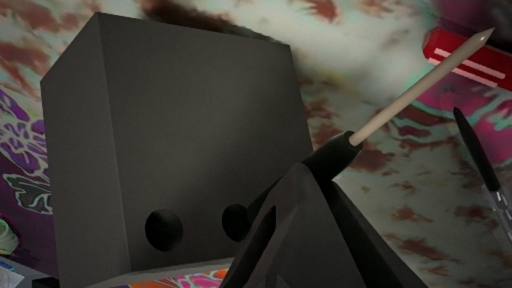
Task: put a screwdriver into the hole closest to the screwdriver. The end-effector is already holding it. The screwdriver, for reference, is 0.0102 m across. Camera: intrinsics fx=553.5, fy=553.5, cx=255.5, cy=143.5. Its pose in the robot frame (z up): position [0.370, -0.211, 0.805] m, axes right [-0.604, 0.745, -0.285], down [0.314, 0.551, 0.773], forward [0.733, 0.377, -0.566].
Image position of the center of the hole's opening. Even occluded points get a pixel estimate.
(238, 222)
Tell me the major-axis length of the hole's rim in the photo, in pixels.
40 px
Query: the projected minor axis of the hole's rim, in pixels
31 px
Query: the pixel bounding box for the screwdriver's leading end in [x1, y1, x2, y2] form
[244, 205, 268, 231]
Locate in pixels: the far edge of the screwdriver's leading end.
(267, 214)
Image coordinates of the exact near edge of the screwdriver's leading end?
(246, 222)
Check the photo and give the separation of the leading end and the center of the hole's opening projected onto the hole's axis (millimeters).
12.0 mm
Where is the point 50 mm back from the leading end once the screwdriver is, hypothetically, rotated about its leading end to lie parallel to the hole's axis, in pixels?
(380, 174)
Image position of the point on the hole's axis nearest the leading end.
(260, 214)
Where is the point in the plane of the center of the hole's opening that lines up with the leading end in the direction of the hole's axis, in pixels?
(234, 226)
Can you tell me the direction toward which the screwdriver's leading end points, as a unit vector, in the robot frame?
[0.98, 0.18, 0.10]
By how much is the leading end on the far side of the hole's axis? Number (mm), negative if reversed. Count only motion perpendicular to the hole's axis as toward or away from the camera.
-1.7
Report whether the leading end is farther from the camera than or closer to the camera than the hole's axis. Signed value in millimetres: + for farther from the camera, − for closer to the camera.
-1.7
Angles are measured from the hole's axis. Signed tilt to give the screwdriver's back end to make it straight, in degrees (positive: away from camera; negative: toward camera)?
+3°
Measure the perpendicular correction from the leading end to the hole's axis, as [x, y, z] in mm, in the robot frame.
[0.0, 0.7, -1.7]
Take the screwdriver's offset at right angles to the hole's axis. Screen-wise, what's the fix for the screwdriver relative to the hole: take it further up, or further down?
Take it further up on the screen.
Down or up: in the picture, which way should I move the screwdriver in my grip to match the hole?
up
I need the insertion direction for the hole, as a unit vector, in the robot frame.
[1.00, 0.00, 0.00]
